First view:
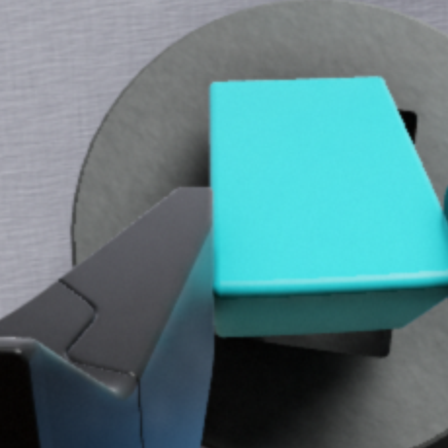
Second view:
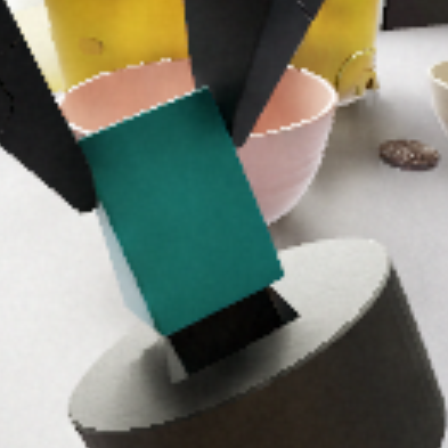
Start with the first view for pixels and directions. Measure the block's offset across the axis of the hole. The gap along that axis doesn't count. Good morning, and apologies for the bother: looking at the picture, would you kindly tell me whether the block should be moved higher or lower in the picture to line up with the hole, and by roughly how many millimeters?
Lower, by 0.6 mm
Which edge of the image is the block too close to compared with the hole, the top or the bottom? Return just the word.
top
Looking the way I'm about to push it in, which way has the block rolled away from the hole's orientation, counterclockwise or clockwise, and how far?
Counterclockwise, 12°.
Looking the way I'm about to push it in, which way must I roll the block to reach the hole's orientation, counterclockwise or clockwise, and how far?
Clockwise, 12°.
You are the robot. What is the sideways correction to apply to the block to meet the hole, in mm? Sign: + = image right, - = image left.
+1.9 mm
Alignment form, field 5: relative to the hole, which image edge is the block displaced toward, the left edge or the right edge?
Left edge
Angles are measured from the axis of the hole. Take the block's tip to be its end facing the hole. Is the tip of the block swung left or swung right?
It's swung left.
